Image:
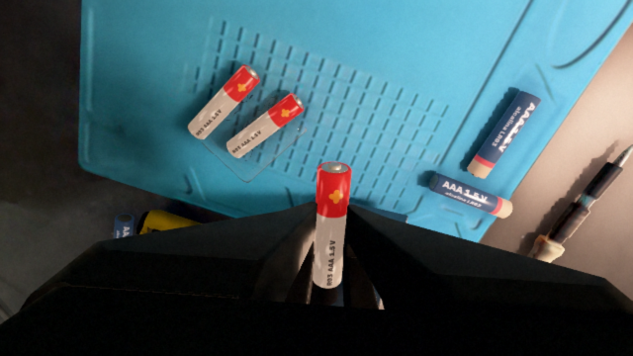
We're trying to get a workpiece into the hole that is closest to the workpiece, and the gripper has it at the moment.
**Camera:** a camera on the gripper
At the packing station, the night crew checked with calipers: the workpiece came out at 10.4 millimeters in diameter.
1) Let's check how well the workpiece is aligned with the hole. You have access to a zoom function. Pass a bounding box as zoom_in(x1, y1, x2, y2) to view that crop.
zoom_in(250, 150, 410, 310)
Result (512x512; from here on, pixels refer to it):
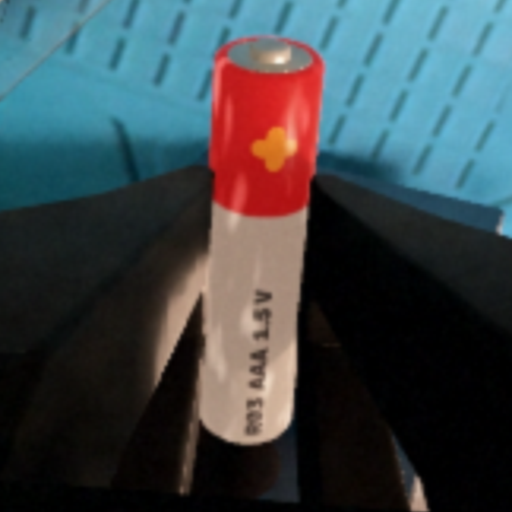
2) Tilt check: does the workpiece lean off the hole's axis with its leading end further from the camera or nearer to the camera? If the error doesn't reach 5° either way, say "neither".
neither
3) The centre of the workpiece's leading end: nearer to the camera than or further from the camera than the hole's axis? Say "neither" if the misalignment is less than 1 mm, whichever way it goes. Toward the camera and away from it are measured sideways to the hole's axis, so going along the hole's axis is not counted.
Further
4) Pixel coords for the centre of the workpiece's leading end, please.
[244, 413]
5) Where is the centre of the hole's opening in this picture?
[226, 461]
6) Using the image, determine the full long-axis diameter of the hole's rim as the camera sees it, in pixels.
108
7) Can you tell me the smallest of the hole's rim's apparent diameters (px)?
81
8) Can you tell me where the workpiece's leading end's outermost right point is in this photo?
[291, 417]
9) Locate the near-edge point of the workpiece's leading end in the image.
[242, 448]
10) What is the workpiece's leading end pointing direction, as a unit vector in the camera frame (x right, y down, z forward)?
[-0.04, 0.91, 0.41]
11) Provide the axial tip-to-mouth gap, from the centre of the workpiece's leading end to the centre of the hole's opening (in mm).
2.6
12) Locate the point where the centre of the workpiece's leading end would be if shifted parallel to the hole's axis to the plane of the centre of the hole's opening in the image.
[243, 432]
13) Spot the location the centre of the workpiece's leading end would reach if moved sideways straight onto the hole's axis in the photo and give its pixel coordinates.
[227, 442]
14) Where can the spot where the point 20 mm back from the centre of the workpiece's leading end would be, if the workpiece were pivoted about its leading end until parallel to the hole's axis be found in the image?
[254, 261]
